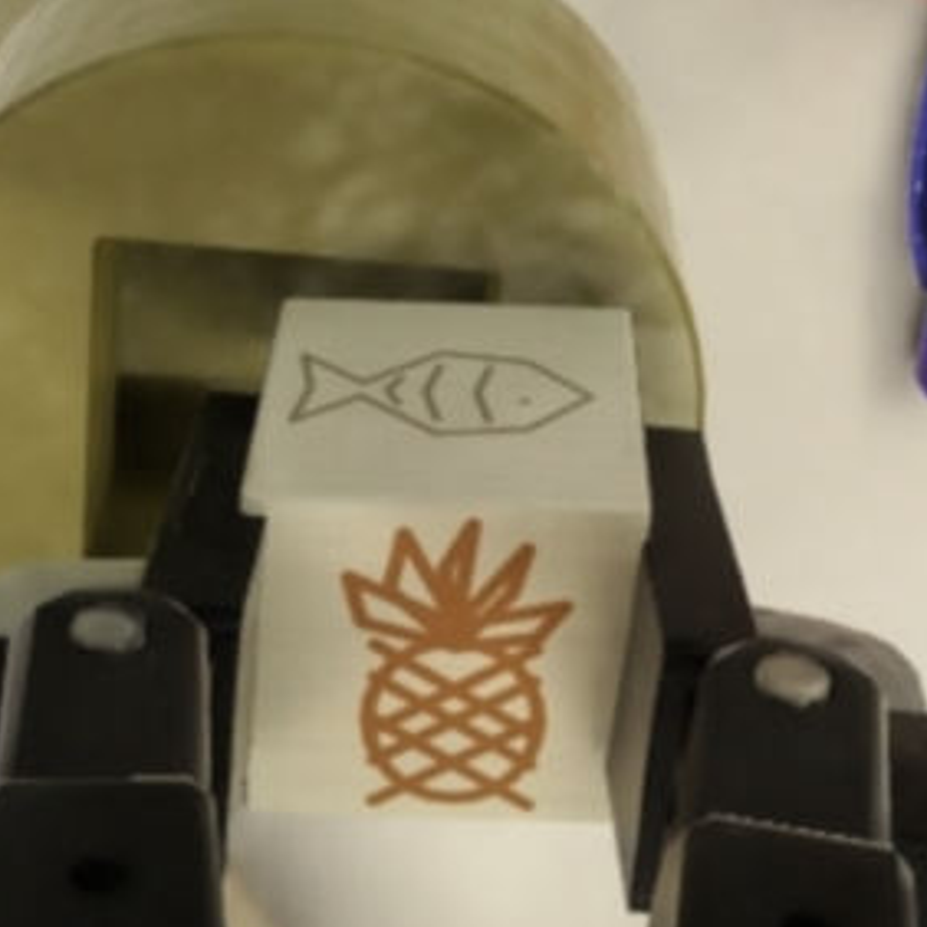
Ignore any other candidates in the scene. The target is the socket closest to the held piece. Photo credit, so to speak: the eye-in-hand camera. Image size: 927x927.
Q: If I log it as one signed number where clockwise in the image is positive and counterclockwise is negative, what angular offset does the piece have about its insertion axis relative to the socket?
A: -4°
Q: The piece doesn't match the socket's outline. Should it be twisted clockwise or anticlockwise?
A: clockwise
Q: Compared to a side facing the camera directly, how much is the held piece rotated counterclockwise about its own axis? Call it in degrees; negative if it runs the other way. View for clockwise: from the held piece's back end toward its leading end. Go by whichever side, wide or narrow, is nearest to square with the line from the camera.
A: 1
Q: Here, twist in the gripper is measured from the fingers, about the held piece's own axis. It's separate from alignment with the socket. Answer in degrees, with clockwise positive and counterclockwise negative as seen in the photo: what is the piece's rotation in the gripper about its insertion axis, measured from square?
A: -5°
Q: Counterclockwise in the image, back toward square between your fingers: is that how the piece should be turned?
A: No
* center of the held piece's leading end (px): (452, 449)
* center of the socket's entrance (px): (285, 428)
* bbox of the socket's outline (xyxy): [81, 235, 502, 602]
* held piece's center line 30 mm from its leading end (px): (442, 661)
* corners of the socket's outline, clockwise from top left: (91, 235), (502, 272), (461, 602), (81, 574)
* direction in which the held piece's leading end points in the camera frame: [-0.02, -0.43, 0.90]
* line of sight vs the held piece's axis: 32°
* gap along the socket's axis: 3.1 mm
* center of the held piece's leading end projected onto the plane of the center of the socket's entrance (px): (453, 431)
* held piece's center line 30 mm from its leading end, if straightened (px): (449, 663)
